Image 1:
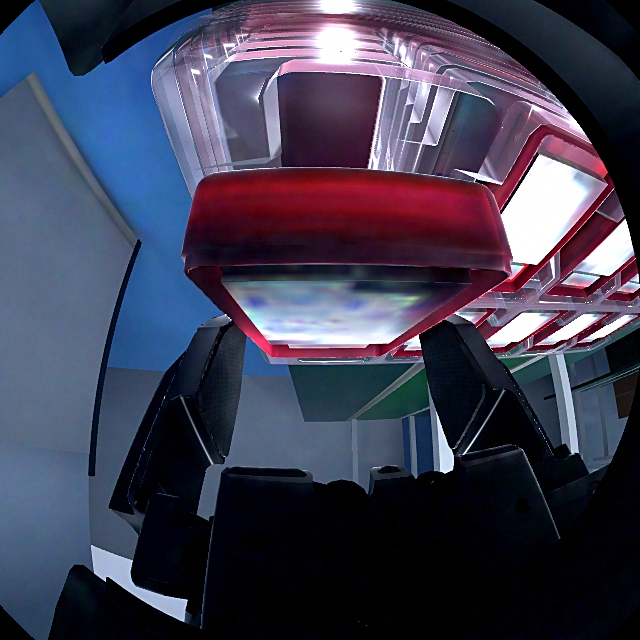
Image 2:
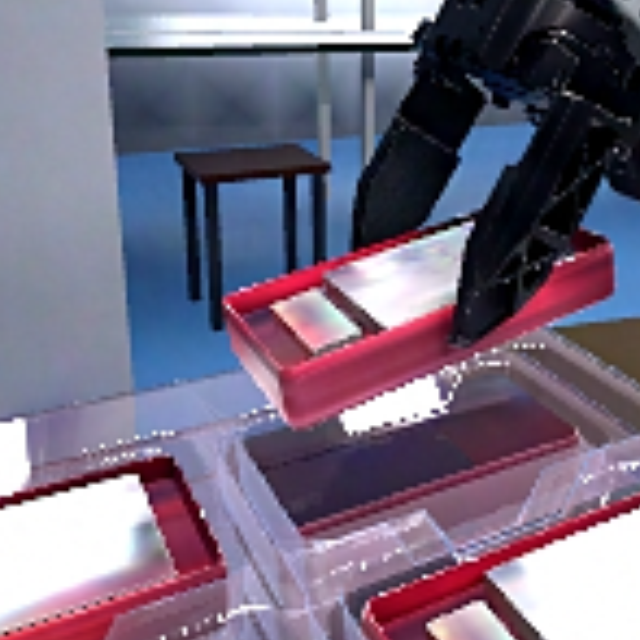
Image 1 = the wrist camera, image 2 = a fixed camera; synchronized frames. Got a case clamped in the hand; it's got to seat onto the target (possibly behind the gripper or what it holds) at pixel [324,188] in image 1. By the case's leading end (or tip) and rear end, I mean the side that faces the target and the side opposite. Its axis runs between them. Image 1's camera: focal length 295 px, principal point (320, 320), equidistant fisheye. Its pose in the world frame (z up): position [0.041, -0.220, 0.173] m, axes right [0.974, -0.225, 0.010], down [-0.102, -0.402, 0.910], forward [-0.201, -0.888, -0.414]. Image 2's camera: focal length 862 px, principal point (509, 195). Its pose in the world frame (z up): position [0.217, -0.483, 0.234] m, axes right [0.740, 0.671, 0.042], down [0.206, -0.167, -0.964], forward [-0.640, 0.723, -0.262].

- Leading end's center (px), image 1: (333, 281)
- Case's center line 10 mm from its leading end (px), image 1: (334, 309)
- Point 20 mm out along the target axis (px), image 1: (325, 220)
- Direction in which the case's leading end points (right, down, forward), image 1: [-0.01, -0.97, 0.25]
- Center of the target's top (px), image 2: (423, 452)
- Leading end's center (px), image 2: (428, 322)
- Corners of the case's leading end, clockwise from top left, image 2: (231, 351), (521, 243), (620, 295), (295, 437)
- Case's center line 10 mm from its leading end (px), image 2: (424, 295)
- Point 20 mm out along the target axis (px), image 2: (424, 399)
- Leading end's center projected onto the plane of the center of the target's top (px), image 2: (426, 455)
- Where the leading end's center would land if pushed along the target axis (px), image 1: (329, 189)

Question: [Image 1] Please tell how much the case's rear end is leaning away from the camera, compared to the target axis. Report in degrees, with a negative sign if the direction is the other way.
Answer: 10.2

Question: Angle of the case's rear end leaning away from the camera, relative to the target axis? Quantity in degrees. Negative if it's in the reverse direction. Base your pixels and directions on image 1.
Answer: 10.2

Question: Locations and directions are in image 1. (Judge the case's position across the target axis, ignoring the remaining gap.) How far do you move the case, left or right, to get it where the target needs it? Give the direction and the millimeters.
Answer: 2 mm left

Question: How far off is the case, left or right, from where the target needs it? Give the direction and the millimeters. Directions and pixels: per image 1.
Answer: 2 mm right
